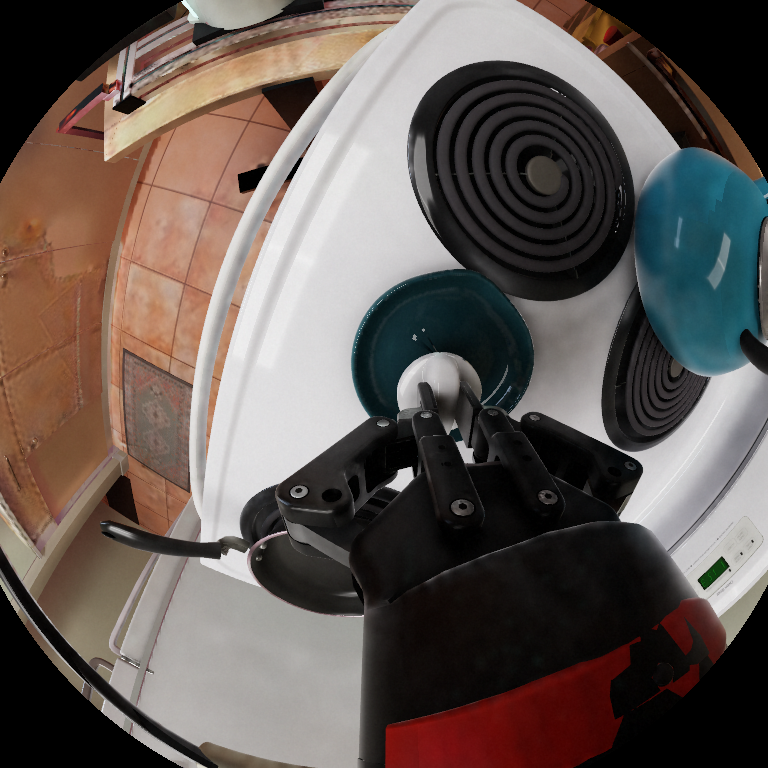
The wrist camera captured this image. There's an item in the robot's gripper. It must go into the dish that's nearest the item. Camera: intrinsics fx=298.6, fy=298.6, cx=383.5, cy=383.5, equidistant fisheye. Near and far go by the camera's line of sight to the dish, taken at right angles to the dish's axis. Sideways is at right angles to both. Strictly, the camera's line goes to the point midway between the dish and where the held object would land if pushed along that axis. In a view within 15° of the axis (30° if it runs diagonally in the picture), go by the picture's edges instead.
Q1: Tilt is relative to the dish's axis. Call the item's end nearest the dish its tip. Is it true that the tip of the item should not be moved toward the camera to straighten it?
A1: No
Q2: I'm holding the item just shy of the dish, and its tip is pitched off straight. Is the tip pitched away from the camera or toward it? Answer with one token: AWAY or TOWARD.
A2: AWAY
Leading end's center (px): (438,392)
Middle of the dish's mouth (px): (449,368)
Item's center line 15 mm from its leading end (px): (443,403)
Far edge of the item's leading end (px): (454,423)
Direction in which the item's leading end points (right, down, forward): [-0.01, -0.39, 0.92]
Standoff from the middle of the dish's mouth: 21.2 mm
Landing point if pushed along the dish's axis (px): (432,377)
